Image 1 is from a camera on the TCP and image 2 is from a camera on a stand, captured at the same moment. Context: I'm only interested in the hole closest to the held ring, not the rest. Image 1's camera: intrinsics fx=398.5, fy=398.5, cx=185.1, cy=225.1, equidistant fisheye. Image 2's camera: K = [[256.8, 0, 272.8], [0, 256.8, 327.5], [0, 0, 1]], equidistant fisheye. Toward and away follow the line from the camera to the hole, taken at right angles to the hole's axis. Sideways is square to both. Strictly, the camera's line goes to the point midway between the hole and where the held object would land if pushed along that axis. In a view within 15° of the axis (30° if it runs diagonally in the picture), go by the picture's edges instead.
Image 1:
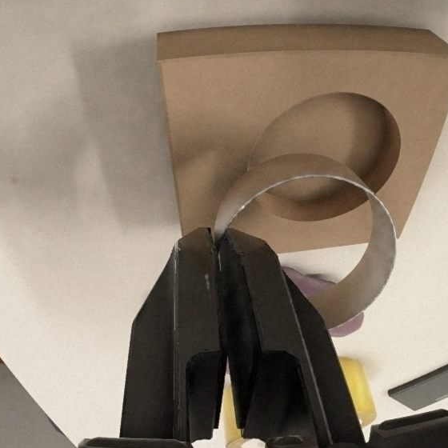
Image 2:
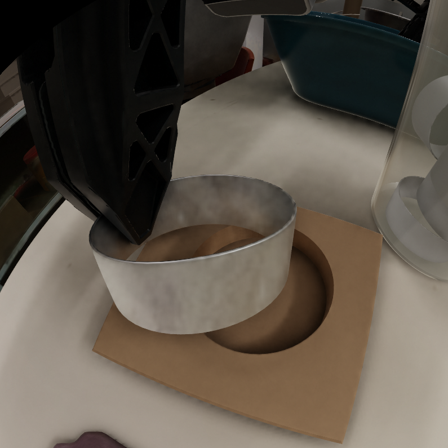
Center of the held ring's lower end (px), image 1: (297, 233)
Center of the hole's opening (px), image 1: (327, 164)
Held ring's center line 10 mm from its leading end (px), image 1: (303, 250)
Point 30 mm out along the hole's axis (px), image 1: (362, 239)
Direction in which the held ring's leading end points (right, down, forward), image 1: [0.06, -0.44, 0.89]
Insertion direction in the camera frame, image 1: [-0.06, -0.73, 0.68]
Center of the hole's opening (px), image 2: (258, 278)
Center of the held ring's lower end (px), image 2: (198, 264)
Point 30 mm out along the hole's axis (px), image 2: (257, 215)
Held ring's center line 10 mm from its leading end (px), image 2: (193, 230)
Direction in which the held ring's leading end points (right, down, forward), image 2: [-0.07, 0.64, 0.76]
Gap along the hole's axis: 17.3 mm
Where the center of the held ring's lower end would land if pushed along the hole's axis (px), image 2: (209, 292)
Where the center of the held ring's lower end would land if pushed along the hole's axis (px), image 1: (283, 192)
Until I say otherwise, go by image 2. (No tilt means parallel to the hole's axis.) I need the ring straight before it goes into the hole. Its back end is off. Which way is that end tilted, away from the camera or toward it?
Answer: Away from the camera.
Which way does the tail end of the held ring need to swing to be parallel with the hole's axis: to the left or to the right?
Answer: Left
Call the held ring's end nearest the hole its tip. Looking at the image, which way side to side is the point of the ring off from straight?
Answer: Left
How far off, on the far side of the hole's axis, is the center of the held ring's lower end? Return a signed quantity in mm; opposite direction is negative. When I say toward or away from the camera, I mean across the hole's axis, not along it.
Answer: -1.5
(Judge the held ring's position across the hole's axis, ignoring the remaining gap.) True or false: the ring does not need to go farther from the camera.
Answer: False
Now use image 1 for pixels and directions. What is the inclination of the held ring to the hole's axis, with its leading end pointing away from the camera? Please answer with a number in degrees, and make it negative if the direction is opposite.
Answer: 22
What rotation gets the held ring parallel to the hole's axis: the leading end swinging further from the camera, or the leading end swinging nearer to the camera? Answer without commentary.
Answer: Nearer
